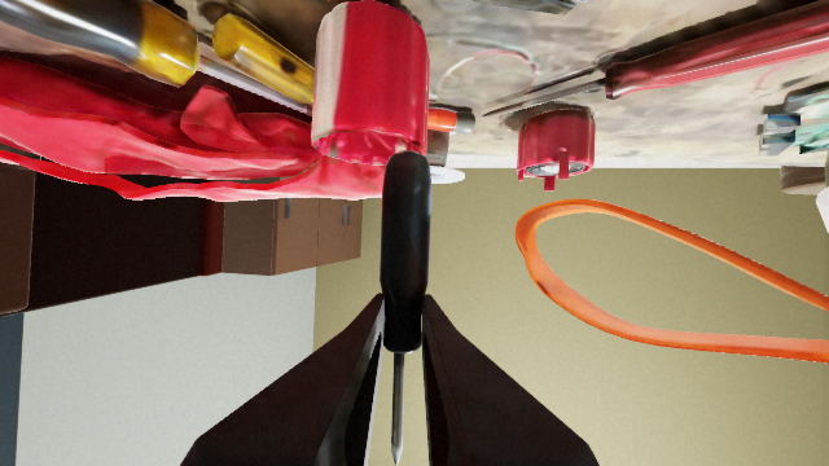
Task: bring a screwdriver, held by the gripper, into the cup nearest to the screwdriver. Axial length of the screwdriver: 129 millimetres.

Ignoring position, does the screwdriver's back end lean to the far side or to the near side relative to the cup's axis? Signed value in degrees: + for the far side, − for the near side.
-1
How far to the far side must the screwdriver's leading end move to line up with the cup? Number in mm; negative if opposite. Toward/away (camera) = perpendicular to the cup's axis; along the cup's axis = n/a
9.4
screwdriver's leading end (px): (408, 153)
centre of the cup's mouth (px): (370, 151)
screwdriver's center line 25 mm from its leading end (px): (406, 212)
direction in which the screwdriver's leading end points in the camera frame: [0.03, -1.00, 0.02]
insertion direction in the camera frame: [0.04, -1.00, 0.01]
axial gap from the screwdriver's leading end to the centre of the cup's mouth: 2.8 mm
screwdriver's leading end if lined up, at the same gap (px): (370, 157)
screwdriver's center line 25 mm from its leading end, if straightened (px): (406, 212)
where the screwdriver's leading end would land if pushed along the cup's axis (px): (408, 147)
